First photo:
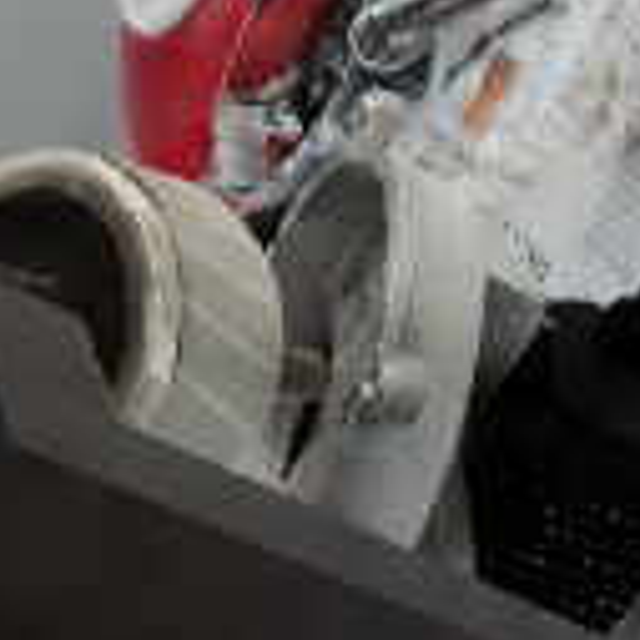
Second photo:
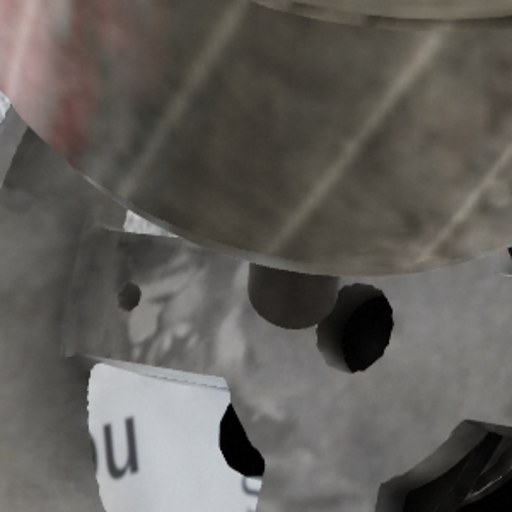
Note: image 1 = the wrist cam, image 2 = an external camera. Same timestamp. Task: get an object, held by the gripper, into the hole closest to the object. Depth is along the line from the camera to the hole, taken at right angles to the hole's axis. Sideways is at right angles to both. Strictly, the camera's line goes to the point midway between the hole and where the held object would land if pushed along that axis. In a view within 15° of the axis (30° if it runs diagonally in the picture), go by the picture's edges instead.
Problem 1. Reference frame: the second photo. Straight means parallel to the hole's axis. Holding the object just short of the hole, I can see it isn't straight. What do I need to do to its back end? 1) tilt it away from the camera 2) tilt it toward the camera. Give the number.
1
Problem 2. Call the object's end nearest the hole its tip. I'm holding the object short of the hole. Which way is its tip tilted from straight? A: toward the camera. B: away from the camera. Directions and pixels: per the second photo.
B
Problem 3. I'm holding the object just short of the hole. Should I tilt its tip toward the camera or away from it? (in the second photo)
Toward the camera.
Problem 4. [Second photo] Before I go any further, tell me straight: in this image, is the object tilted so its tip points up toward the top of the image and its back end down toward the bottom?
No
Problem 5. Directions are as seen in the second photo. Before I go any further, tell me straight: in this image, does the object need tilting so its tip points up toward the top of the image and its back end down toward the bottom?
Yes
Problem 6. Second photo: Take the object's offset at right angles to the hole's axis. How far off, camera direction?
1.8 mm too far from the camera.
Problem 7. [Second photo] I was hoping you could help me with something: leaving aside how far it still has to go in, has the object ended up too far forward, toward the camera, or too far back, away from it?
back
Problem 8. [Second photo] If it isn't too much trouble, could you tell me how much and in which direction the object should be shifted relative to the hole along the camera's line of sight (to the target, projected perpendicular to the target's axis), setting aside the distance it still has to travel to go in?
1.8 mm toward the camera
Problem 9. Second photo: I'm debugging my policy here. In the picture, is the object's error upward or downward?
Upward
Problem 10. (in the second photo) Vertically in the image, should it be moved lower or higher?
Lower
